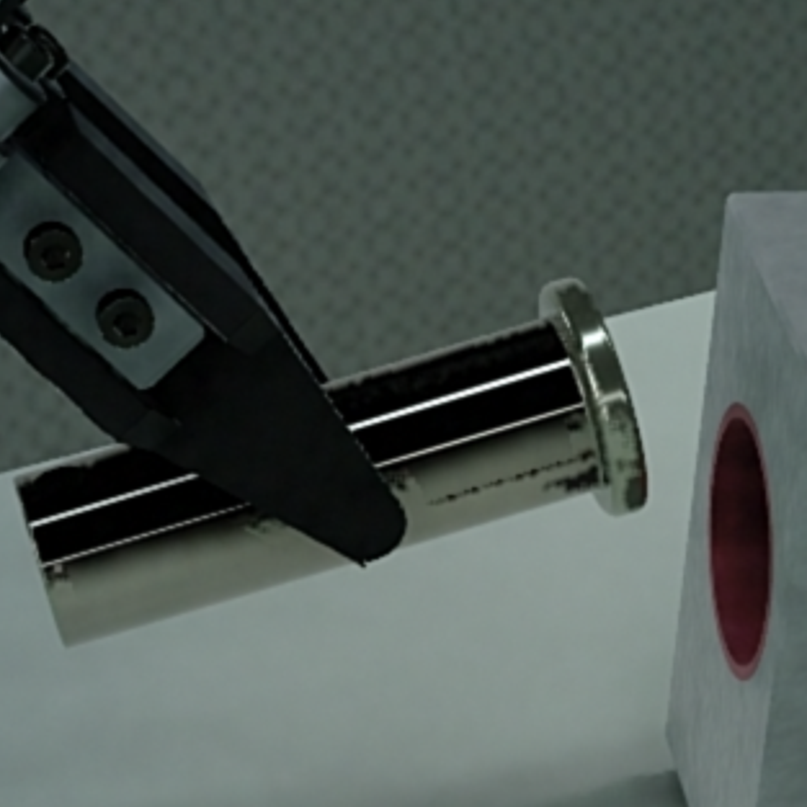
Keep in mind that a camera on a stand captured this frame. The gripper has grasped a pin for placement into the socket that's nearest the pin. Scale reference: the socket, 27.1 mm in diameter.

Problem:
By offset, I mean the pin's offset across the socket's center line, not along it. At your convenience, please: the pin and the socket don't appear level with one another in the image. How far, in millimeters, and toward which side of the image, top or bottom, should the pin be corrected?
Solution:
Toward the bottom, 16.5 mm
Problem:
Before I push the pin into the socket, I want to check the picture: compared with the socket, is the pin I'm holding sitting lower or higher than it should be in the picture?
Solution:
higher
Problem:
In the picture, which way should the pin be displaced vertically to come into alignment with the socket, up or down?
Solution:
Down
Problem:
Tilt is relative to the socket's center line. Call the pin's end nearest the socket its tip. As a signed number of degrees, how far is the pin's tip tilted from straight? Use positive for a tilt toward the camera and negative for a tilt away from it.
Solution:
+2.6°
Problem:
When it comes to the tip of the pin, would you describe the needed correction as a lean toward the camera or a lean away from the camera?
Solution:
Away
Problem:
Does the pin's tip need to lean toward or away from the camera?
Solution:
It needs to lean away from the camera.
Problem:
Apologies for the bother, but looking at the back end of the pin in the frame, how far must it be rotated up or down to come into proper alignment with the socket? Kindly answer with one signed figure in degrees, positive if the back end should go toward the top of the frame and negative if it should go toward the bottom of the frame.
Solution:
+15.4°
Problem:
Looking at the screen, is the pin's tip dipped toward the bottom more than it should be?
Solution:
No
